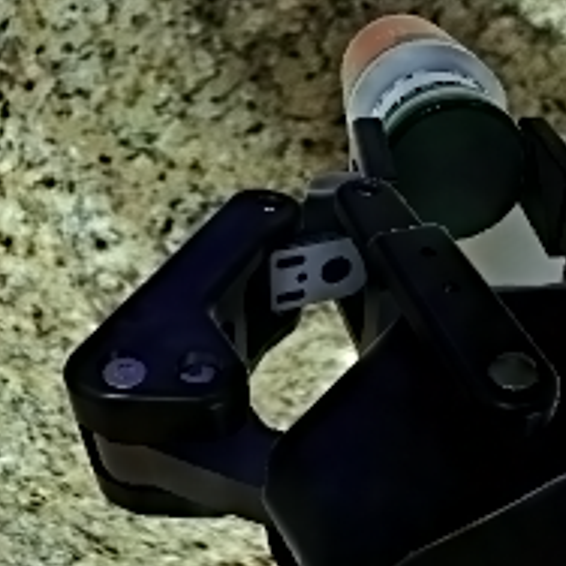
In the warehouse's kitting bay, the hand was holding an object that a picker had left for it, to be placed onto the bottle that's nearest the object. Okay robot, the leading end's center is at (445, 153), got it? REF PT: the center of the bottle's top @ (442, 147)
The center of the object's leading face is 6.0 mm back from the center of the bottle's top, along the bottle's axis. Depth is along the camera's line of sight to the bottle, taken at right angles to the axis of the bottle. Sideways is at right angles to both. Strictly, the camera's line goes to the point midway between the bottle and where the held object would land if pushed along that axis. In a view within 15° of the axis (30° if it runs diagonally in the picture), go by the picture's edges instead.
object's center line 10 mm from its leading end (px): (452, 169)
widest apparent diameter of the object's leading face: 147 px
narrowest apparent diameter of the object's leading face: 132 px
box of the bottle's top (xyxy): [375, 81, 508, 209]
